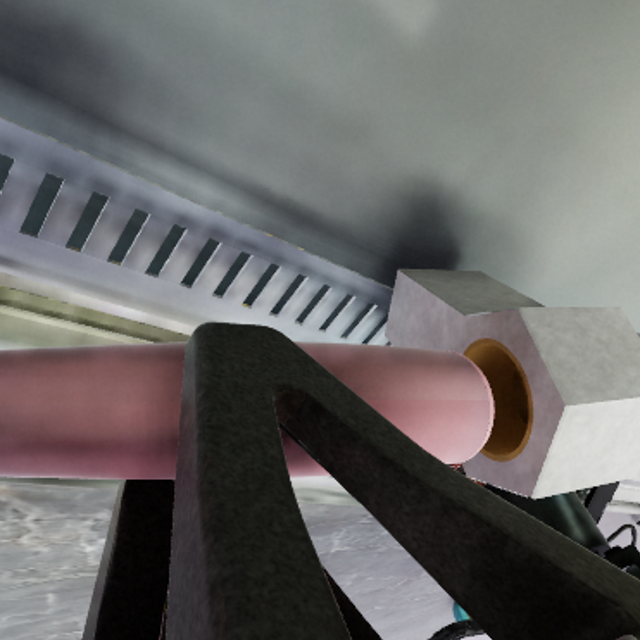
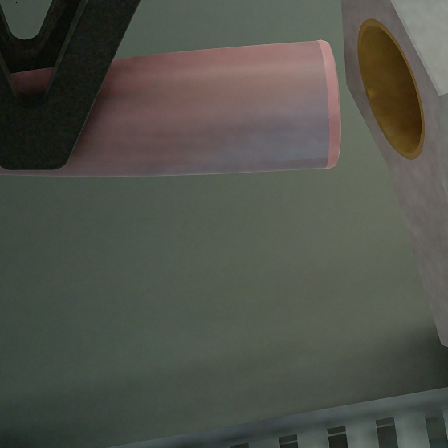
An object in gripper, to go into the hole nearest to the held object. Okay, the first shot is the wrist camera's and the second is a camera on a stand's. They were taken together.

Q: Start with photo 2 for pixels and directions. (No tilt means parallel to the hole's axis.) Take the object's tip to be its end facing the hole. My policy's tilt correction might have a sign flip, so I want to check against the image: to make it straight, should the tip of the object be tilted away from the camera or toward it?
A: The tip should be tilted away from the camera.
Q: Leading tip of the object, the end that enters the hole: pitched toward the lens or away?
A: Toward the lens
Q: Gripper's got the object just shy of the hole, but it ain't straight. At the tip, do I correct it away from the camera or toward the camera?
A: Away
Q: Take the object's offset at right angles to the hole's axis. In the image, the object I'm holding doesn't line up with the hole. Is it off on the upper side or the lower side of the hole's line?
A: upper
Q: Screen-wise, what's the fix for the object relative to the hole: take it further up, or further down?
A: Take it further down on the screen.
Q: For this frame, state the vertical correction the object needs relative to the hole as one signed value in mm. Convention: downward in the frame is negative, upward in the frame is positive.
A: -0.6 mm
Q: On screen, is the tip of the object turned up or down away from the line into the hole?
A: down
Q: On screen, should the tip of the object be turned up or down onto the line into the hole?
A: up
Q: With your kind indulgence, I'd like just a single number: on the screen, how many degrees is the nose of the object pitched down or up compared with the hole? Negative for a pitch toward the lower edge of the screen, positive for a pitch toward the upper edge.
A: -18°
